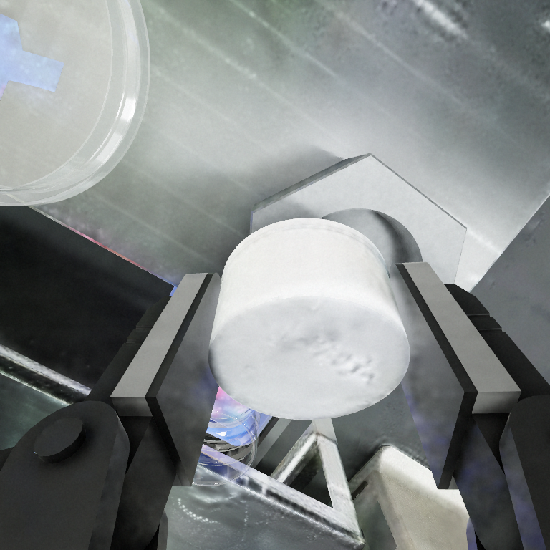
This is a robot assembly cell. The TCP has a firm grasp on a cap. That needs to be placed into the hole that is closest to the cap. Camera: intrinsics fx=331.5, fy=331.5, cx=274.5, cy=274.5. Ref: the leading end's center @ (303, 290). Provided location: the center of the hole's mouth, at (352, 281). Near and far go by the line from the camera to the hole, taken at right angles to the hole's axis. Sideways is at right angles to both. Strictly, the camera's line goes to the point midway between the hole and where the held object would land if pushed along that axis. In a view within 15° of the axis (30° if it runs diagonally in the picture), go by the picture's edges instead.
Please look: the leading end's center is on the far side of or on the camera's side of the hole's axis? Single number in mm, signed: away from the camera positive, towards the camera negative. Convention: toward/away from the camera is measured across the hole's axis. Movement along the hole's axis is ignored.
-10.1
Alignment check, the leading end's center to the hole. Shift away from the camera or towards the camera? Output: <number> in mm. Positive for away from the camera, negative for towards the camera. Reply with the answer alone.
+10.1
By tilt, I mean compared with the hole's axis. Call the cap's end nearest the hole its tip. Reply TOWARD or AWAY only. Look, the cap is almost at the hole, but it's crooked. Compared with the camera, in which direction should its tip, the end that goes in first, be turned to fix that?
AWAY
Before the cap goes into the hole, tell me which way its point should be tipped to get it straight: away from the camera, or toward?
Away
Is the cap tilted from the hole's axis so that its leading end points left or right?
right
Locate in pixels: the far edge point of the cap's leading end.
(341, 337)
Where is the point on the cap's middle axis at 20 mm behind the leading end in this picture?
(306, 355)
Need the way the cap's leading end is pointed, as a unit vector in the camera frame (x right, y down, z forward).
[0.04, -0.62, 0.78]
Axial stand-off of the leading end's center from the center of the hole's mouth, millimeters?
14.4 mm
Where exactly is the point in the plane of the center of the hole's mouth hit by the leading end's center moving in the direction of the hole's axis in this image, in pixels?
(298, 274)
